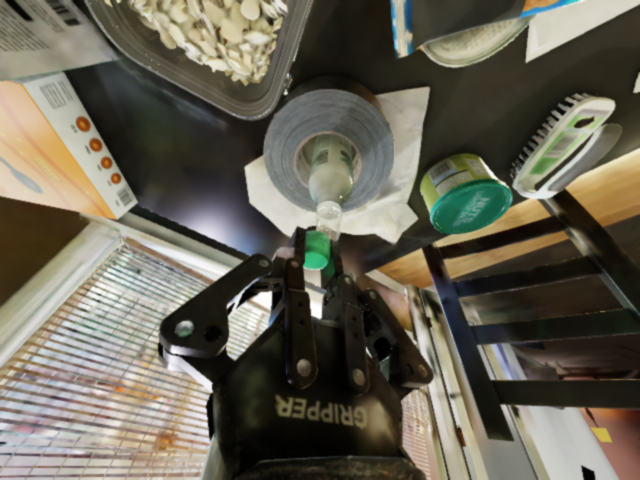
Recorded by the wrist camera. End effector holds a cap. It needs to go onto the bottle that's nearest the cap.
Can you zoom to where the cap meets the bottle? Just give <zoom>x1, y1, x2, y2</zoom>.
<zoom>260, 180, 360, 280</zoom>
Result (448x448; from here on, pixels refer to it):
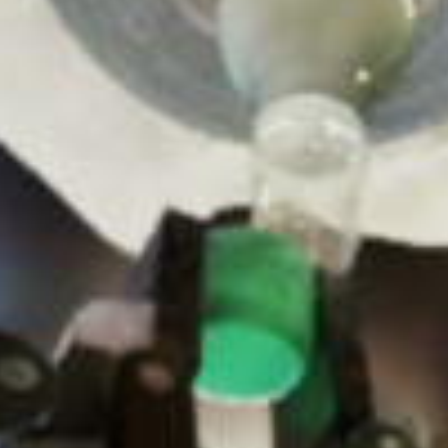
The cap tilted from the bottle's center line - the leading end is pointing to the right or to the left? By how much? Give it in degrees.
0 degrees
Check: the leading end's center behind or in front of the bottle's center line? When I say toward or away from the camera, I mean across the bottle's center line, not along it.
behind
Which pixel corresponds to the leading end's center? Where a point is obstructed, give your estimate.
[245, 272]
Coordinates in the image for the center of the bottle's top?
[302, 246]
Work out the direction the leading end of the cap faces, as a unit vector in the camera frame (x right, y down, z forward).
[0.07, -0.77, 0.64]
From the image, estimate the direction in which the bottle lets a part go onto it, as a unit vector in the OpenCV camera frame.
[0.07, -0.77, 0.64]
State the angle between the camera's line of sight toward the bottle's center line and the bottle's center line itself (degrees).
49 degrees
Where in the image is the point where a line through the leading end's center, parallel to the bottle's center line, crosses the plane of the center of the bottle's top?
[247, 253]
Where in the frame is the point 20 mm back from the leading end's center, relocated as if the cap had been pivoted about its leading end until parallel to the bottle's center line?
[235, 362]
